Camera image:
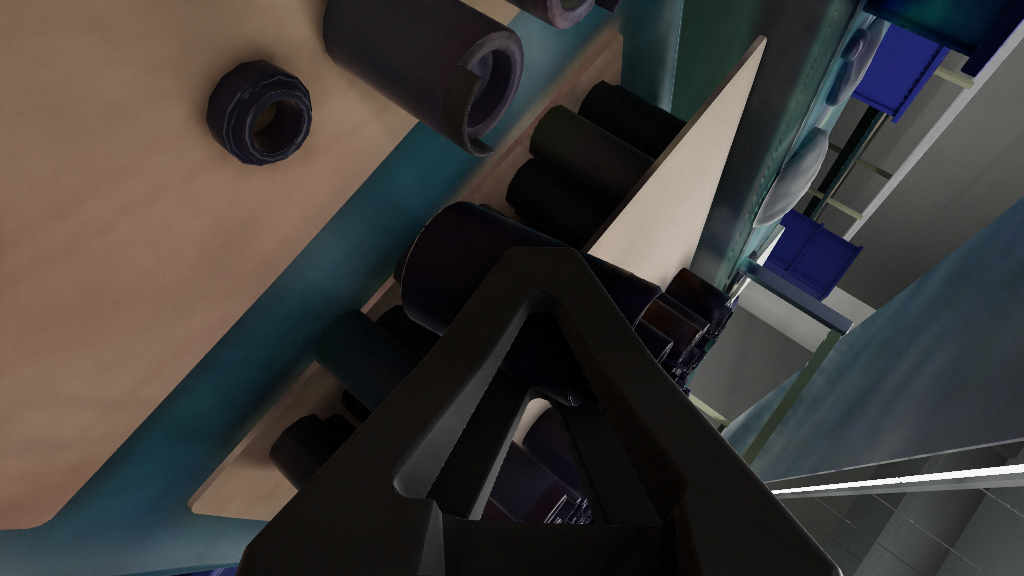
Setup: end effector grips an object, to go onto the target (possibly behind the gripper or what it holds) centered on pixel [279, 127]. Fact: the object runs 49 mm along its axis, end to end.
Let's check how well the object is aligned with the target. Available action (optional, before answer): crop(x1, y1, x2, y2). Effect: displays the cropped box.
crop(200, 0, 680, 480)
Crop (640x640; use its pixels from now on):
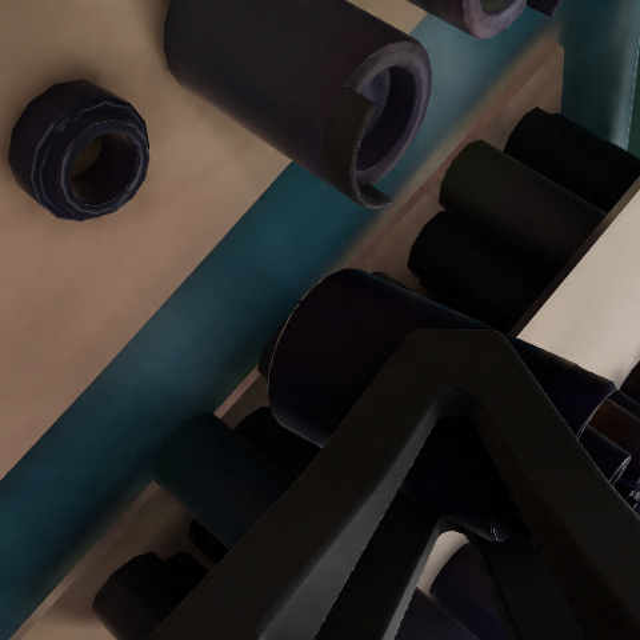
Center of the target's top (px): x=105, y=170
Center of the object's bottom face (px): x=323, y=348
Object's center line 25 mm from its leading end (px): x=443, y=408
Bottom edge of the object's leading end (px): x=281, y=425
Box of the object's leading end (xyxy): [265, 266, 373, 427]
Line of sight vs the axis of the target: 46.3°
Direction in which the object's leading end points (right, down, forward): [-0.83, -0.41, 0.38]
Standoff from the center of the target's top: 51.5 mm
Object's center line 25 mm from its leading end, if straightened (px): x=432, y=430
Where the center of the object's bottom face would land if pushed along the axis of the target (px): x=132, y=205
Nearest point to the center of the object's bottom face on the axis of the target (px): x=307, y=320
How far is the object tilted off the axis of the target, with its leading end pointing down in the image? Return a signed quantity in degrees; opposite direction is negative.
9.5
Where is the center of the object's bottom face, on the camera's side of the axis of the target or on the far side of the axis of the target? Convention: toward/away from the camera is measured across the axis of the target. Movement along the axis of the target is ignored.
Far side
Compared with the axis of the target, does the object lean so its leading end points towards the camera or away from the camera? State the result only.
Away
